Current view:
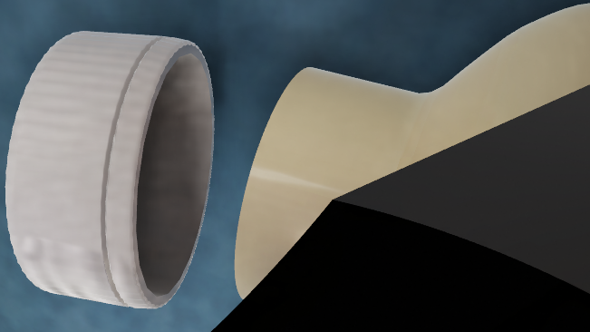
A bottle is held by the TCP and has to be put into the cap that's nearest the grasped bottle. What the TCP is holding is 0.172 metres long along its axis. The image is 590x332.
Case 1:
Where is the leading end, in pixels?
[283, 184]
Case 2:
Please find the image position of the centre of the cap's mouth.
[179, 175]
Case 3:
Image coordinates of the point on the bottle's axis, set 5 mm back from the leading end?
[316, 194]
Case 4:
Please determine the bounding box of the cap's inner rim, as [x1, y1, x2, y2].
[135, 53, 212, 295]
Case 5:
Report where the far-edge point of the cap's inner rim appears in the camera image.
[208, 178]
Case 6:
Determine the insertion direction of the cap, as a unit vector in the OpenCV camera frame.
[-0.99, -0.12, 0.12]
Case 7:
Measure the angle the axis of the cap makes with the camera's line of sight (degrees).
74°
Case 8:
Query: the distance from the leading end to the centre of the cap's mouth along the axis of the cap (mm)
16.6 mm
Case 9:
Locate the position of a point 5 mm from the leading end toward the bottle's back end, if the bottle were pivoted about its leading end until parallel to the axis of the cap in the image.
[317, 189]
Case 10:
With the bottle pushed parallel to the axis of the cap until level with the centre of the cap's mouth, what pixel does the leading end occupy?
[173, 171]
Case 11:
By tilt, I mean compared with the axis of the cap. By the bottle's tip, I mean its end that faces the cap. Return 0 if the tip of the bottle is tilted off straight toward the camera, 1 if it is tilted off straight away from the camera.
1
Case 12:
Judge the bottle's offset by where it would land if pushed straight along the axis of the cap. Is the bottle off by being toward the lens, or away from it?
Toward the lens, 3.4 mm.
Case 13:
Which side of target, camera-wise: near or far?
Near.
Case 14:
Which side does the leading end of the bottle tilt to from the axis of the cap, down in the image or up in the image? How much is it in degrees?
up, 8°
